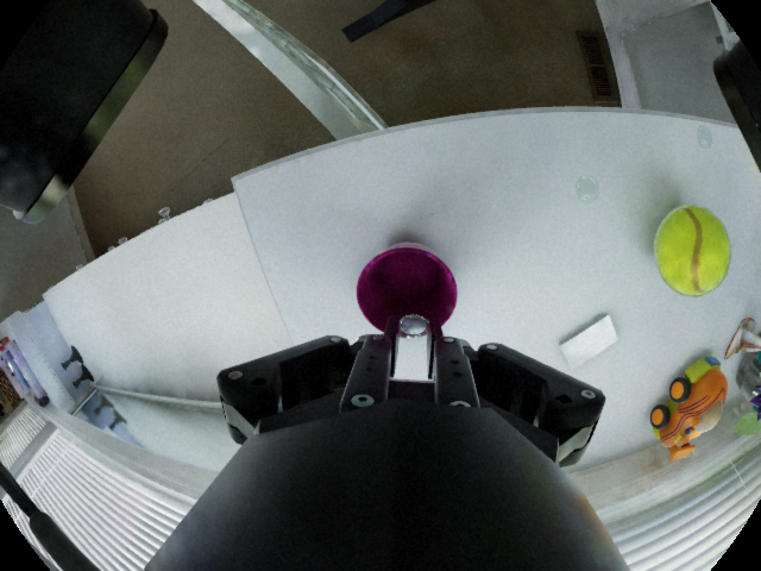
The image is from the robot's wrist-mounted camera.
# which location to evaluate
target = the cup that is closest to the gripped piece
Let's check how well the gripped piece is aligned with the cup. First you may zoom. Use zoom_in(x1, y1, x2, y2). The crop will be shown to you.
zoom_in(320, 220, 510, 410)
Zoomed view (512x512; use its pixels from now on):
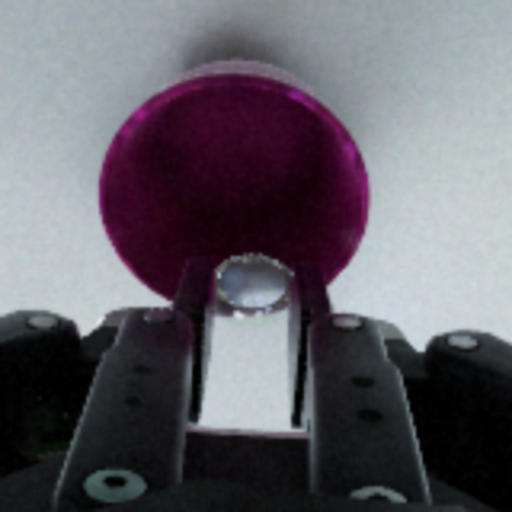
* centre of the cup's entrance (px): (232, 206)
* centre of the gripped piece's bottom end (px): (252, 283)
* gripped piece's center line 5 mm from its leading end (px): (252, 299)
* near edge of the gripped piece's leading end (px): (256, 250)
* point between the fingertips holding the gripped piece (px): (251, 304)
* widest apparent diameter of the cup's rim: 255 px
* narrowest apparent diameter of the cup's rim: 225 px
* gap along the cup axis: 0.42 cm
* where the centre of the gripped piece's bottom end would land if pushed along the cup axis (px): (253, 273)
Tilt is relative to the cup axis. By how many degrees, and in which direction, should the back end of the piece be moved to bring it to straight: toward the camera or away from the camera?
8.5°, toward the camera
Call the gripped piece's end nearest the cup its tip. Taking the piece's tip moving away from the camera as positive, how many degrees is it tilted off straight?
-8.5°
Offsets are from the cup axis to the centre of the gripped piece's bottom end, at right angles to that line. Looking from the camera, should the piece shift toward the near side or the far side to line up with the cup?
Near side
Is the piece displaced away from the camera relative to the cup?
Yes
